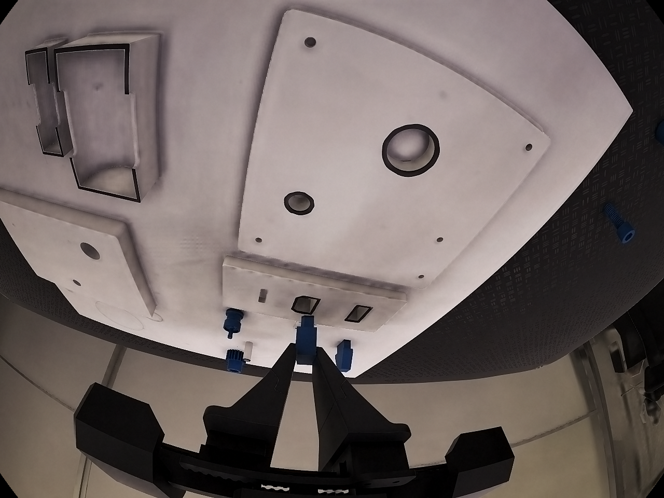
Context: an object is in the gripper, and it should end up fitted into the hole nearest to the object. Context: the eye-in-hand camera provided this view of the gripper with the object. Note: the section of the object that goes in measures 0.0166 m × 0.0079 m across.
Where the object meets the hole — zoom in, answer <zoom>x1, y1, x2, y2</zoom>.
<zoom>280, 300, 380, 400</zoom>
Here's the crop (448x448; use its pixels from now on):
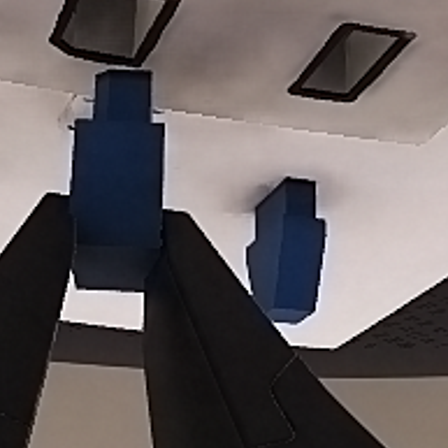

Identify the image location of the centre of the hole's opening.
(110, 25)

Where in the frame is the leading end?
(124, 95)

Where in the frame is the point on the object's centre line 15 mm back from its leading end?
(119, 191)

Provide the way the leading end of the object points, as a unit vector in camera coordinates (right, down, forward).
[0.01, -0.76, 0.65]

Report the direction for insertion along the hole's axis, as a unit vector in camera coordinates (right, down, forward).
[0.01, -0.75, 0.66]

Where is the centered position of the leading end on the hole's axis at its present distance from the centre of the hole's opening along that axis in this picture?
(106, 75)

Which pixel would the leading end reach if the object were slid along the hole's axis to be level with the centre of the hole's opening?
(128, 45)

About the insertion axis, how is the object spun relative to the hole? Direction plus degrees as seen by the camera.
CCW 15.6°

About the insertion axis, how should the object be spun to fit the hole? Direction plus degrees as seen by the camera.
CW 15.6°

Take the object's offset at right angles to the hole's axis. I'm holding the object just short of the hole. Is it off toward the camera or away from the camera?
It's off away from the camera.

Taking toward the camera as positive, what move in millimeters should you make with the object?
6 mm

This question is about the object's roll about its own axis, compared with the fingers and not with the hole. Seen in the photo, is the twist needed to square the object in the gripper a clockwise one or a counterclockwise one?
It's a clockwise twist.

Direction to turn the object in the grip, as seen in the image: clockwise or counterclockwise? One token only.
clockwise

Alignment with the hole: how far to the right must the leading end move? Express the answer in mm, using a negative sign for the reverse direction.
-3

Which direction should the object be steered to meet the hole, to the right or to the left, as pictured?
It should be steered to the left.

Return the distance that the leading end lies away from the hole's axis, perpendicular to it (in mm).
6 mm
